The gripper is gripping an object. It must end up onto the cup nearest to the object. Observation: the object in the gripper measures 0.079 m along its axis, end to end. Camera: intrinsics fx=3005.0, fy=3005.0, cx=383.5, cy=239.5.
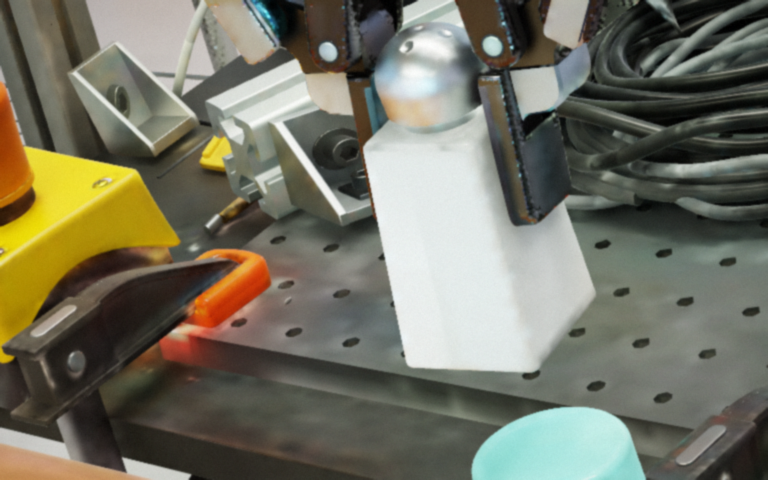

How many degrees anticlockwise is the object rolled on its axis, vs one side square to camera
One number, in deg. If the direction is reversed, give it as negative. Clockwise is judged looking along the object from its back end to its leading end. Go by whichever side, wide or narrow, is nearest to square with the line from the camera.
-34
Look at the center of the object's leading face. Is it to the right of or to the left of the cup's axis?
left
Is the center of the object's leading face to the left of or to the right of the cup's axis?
left
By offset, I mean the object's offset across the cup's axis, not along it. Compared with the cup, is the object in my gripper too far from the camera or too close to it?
It's too far from the camera.
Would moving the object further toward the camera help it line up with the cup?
Yes
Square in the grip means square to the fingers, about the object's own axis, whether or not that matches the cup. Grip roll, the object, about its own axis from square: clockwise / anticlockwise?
clockwise
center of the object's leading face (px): [502, 332]
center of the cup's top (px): [549, 448]
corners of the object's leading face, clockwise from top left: [471, 292], [599, 296], [536, 375], [405, 369]
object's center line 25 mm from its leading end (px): [477, 240]
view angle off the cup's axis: 59°
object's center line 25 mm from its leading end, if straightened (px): [477, 241]
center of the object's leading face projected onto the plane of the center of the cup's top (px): [529, 427]
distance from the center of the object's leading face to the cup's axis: 11.9 mm
